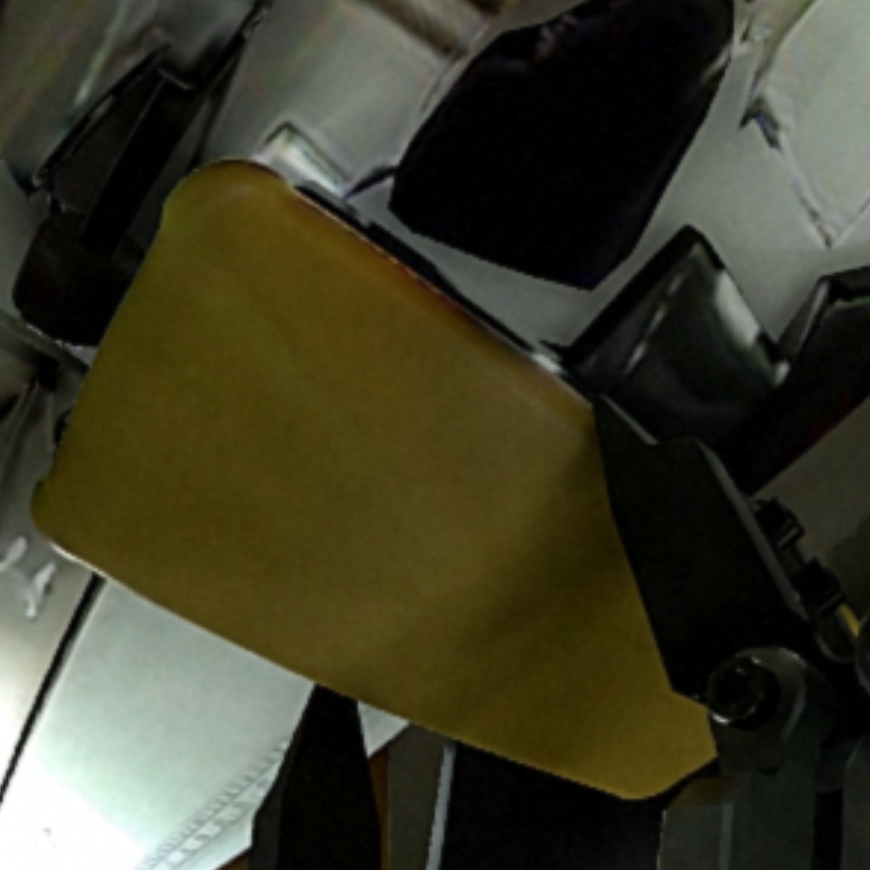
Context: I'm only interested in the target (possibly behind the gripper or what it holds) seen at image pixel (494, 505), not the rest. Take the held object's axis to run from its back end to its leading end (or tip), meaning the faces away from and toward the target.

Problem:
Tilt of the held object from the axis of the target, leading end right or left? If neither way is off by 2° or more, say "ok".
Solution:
ok

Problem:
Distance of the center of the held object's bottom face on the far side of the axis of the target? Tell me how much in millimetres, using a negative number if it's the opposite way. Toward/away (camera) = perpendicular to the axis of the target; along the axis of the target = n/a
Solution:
-6.9

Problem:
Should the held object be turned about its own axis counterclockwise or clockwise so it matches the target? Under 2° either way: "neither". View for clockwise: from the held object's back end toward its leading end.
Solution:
neither
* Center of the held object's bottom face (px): (503, 579)
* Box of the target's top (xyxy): [120, 167, 792, 694]
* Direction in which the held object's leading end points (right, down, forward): [-0.07, -0.55, 0.83]
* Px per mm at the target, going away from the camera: 3.4
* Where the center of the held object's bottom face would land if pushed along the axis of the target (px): (486, 482)
